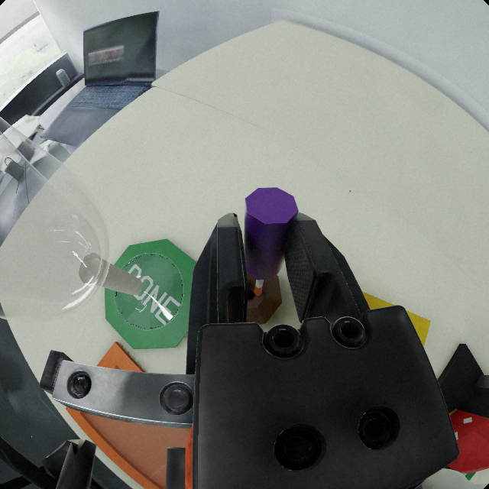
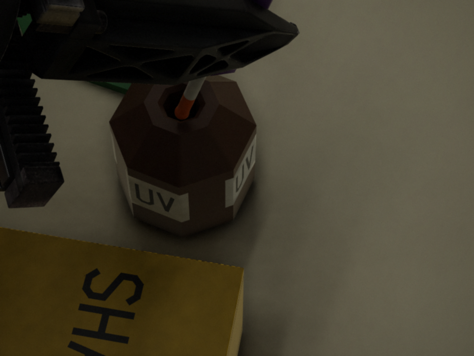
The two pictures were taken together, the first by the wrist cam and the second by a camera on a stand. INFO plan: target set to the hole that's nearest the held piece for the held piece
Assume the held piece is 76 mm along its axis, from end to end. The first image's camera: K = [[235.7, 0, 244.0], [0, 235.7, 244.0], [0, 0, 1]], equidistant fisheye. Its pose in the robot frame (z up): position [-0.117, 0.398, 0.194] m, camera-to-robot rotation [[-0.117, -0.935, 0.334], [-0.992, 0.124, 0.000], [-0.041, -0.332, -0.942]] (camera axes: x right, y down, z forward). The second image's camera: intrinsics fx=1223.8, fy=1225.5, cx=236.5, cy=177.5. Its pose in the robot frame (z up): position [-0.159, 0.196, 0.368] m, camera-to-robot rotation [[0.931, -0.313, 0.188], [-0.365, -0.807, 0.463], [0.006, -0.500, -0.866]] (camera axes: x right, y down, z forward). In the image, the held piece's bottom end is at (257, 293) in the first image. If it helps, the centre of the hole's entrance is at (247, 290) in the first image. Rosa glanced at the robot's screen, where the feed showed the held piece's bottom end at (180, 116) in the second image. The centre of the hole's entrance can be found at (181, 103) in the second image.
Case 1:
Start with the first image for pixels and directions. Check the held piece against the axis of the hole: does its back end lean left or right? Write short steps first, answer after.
Bottom at (257, 293)
50 mm back along its center line: (265, 246)
If it were straight, that would be at (259, 277)
The difference has a component of 6.9 px right
At about 2.37 px/mm, that's 6.9 / 2.37 = 2.9 mm
Its back end leans asin(2.9 / 50) = 3° that way, so its bottom points left
Answer: Right
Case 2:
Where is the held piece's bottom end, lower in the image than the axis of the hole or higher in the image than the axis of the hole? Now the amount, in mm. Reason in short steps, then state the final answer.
Bottom at (257, 293), hole at (247, 290)
Gap along the axis ≈ 2.5 mm
Pushed straight in, it lands at (257, 293)
Its miss has a component of 2.9 px down in the image
Scale that way ≈ 1.57 px/mm
Offset = 2.9 / 1.57 = 1.8 mm
Answer: 1.8 mm lower
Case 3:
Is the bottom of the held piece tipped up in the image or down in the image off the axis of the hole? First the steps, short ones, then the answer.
Bottom at (257, 293)
50 mm back along its center line: (265, 246)
If it were straight, that would be at (259, 277)
The difference has a component of 31.8 px up in the image
At about 2.29 px/mm, that's 31.8 / 2.29 = 13.9 mm
Its back end leans asin(13.9 / 50) = 16° that way, so its bottom points down in the image
Answer: Down
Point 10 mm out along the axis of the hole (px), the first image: (247, 288)
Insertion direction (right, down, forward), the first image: [0.04, 0.33, 0.94]
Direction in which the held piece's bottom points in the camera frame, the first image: [-0.02, 0.58, 0.81]
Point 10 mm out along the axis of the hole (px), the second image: (180, 85)
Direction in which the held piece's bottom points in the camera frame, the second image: [-0.29, 0.49, 0.82]
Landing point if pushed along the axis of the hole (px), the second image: (180, 120)
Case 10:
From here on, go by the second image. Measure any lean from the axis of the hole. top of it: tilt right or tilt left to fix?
left
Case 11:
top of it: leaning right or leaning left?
right
